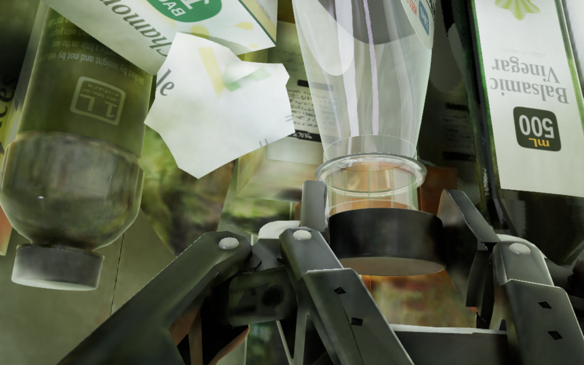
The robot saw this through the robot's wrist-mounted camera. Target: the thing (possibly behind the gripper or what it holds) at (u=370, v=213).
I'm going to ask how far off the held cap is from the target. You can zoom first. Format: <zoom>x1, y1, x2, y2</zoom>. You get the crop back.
<zoom>280, 115, 530, 365</zoom>
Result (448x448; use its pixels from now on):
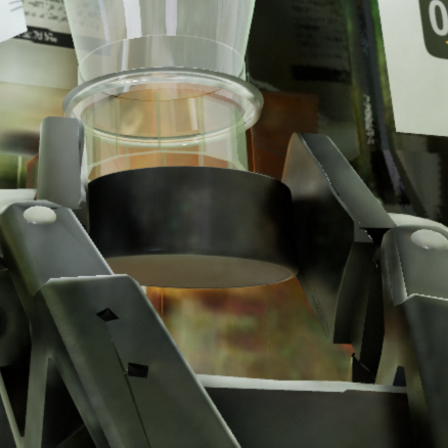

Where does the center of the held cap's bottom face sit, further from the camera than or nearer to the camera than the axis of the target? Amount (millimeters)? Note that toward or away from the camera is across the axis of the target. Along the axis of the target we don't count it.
10.7 mm nearer

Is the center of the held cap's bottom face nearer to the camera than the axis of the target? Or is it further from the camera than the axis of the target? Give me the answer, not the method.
nearer

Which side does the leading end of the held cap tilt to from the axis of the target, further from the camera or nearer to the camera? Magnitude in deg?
2° nearer

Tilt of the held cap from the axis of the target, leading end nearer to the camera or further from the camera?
nearer
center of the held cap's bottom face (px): [184, 192]
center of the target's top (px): [162, 176]
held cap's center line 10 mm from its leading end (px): [185, 245]
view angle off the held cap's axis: 76°
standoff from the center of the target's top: 6.3 mm
